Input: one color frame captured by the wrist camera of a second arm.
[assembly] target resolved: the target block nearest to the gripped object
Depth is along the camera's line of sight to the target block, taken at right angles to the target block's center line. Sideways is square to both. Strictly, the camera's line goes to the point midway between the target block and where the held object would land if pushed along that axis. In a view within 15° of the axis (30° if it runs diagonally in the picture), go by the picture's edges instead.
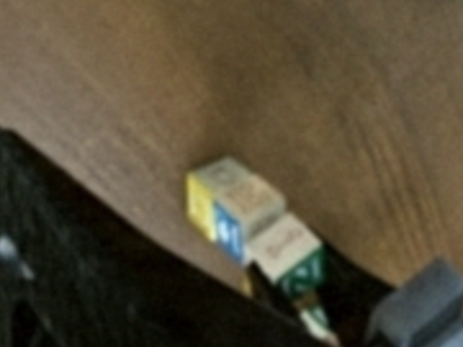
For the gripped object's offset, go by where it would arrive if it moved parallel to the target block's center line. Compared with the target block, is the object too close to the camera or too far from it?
Too far
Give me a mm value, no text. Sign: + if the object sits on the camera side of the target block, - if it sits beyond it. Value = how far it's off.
-5.0
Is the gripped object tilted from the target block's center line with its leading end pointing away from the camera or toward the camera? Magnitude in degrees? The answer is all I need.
Toward, 6°
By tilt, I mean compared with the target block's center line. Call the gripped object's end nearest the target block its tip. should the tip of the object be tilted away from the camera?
yes
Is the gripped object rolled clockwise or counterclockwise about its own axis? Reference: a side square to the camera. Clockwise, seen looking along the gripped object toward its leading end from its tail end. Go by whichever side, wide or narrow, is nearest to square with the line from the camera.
Clockwise
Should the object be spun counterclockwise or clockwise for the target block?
Clockwise
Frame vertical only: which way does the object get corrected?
Toward the top
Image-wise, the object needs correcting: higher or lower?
Higher
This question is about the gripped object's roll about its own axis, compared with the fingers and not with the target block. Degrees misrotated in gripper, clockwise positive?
-7°
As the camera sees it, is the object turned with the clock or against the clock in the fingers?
against
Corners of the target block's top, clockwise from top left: [238, 224], [285, 196], [289, 240], [243, 268]
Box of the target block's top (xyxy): [238, 196, 289, 268]
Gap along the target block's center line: 4.6 mm
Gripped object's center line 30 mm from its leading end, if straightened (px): [301, 274]
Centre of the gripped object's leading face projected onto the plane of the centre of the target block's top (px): [265, 241]
